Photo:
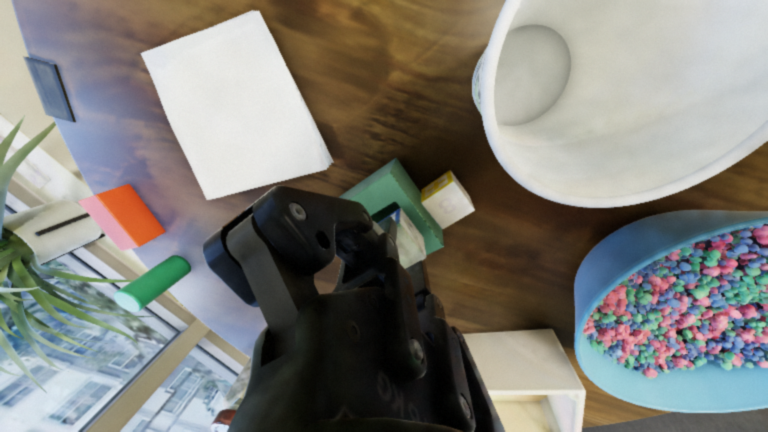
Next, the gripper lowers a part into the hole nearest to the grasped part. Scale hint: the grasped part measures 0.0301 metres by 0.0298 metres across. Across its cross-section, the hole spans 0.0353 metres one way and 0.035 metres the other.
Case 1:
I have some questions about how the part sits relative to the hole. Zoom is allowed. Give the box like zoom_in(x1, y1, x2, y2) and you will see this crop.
zoom_in(320, 130, 460, 270)
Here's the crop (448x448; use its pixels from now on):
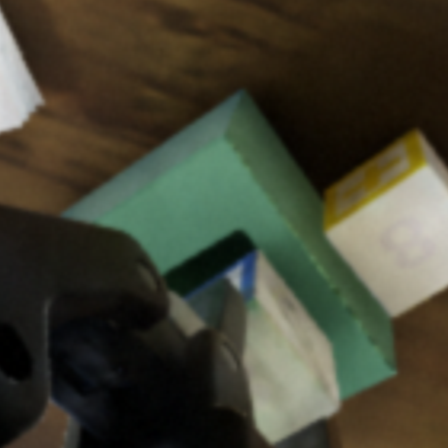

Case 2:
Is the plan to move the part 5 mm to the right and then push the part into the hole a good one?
No. That move goes the wrong way. Swing the part's rear end 2 deg to the left and 8 deg away from the viewer, pivoting on its leading end. Move the part 5 mm to the left. Then push it straight in.
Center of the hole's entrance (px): (223, 318)
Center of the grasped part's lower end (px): (244, 329)
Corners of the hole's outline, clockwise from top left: (124, 297), (241, 226), (325, 340), (208, 400)
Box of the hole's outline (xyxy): [124, 226, 325, 400]
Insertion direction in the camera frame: [0.15, -0.45, 0.88]
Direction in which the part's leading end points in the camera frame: [0.09, -0.34, 0.94]
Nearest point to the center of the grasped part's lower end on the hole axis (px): (222, 325)
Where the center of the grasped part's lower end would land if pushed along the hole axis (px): (245, 322)
